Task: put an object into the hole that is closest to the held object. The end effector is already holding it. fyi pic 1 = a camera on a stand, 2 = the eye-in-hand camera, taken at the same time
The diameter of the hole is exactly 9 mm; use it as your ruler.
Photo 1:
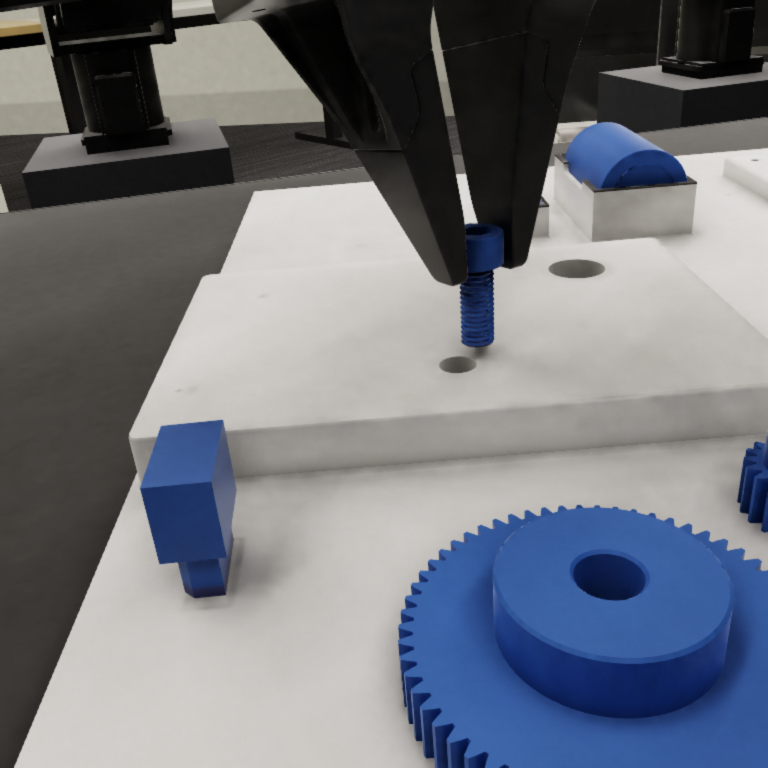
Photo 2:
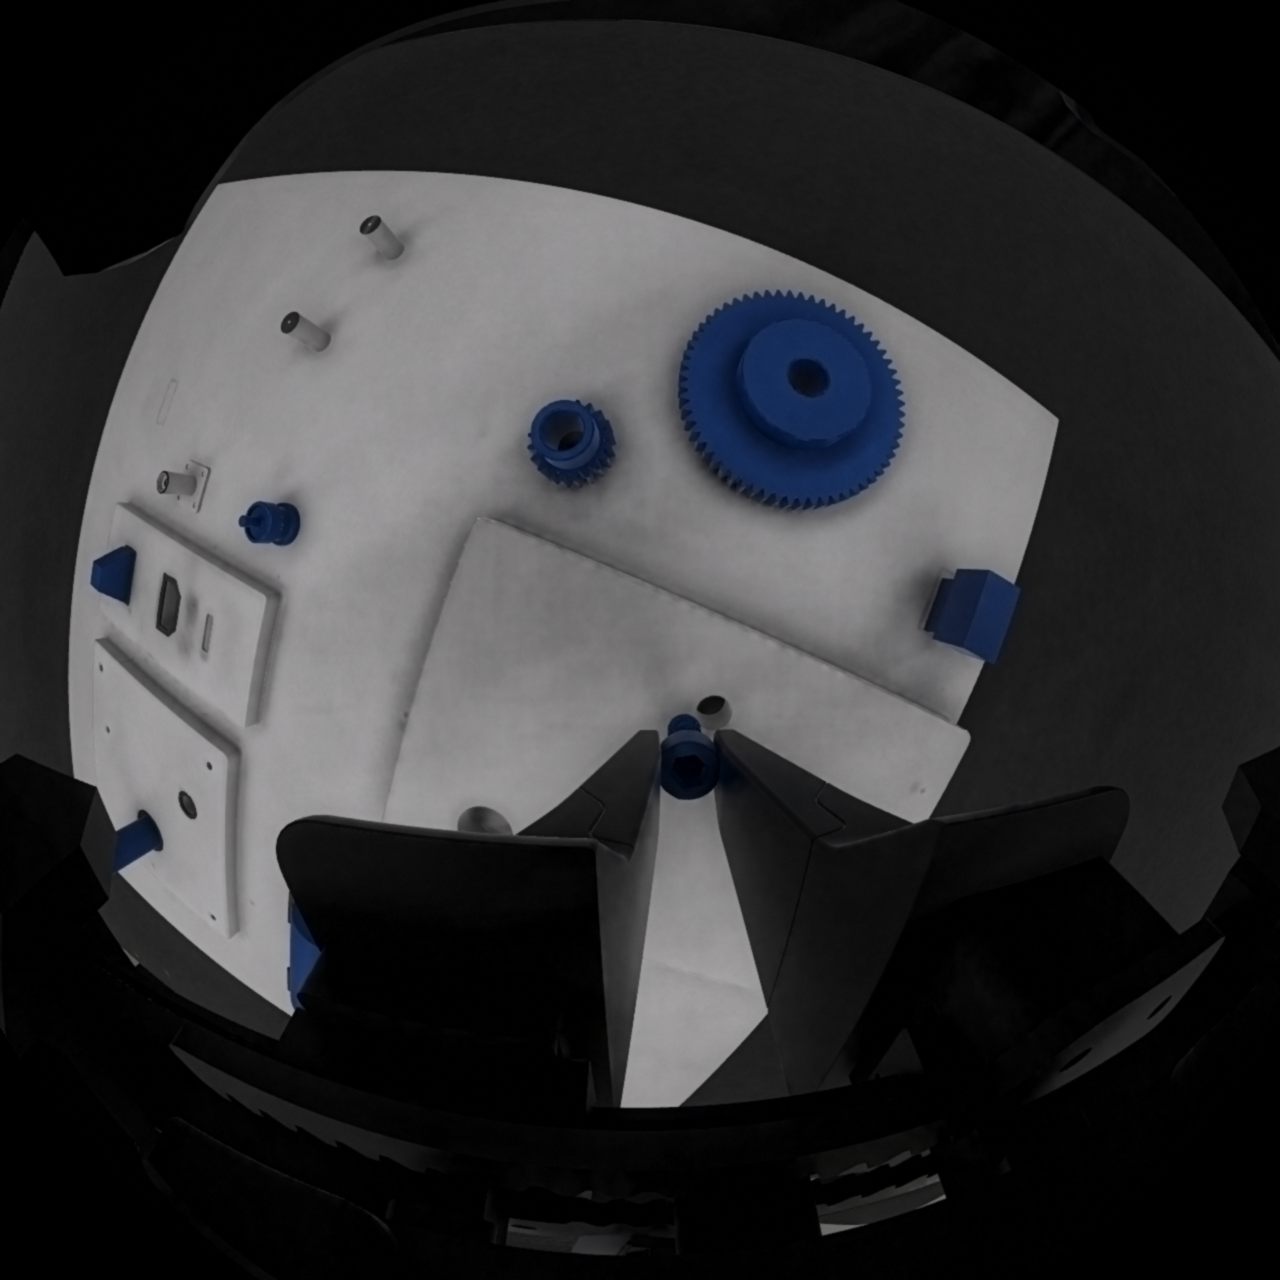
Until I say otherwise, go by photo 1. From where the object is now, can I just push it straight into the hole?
No. Move the object 5.0 mm left and 6.7 mm closer to the camera. Then slide it straight in.
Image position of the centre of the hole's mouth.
(457, 364)
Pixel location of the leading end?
(477, 341)
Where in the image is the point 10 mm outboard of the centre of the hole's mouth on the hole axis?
(456, 326)
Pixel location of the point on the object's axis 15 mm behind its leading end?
(476, 284)
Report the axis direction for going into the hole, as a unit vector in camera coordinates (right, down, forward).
[0.07, 0.88, 0.46]
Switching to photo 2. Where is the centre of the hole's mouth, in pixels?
(713, 713)
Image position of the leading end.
(683, 729)
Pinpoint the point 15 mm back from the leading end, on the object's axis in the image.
(686, 749)
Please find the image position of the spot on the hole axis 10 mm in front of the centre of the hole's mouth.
(717, 724)
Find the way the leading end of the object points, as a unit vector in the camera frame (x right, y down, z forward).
[0.04, -0.13, 0.99]
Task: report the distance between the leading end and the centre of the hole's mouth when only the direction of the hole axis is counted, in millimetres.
2.8
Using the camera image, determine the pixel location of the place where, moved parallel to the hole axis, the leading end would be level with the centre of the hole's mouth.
(683, 725)
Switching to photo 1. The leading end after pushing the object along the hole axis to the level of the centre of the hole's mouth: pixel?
(478, 351)
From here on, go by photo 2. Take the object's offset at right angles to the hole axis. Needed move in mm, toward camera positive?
1.4 mm
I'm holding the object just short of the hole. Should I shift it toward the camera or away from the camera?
I should shift it toward the camera.
